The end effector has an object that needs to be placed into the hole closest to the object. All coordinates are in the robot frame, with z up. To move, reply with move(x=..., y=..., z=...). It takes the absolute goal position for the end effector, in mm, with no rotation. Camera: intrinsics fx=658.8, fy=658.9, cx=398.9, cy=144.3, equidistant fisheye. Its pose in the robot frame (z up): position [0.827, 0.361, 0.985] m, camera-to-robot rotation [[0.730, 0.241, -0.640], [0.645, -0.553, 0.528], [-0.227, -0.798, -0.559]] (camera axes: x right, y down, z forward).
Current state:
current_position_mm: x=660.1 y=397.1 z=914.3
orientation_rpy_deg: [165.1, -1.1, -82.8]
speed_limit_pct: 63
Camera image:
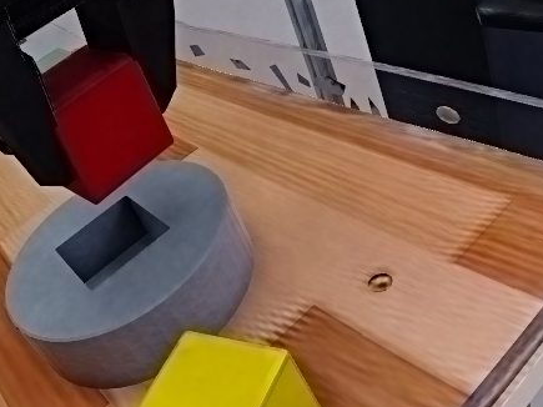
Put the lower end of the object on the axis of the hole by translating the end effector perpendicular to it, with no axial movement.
move(x=647.1, y=386.9, z=914.3)
